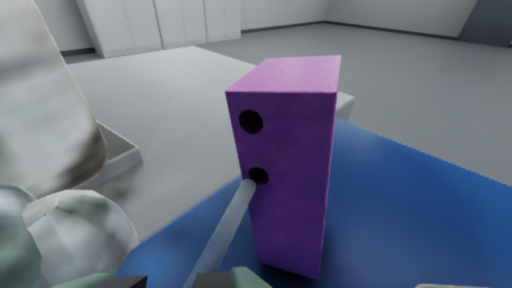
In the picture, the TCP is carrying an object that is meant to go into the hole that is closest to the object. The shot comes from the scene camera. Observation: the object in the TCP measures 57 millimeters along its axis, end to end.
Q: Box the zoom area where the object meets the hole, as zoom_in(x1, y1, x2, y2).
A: zoom_in(180, 150, 290, 260)
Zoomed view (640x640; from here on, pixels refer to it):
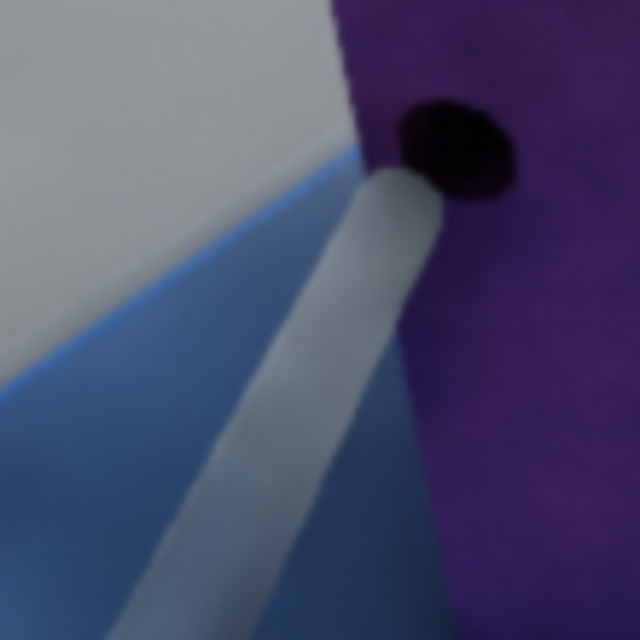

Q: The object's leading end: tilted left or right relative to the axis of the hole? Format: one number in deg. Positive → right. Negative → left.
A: -1

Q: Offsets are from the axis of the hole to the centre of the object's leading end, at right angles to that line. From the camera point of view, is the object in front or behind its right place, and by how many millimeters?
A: Behind, 5 mm

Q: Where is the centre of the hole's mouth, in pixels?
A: (456, 152)

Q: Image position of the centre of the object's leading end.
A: (407, 193)

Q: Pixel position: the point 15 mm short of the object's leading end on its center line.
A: (318, 375)

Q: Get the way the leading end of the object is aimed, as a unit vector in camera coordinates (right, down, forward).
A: [0.33, -0.57, 0.76]

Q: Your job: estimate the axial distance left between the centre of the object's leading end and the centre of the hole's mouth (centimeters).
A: 0.1

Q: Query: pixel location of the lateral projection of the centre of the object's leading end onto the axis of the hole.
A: (450, 165)

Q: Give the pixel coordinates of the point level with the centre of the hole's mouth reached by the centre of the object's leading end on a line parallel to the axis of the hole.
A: (413, 180)
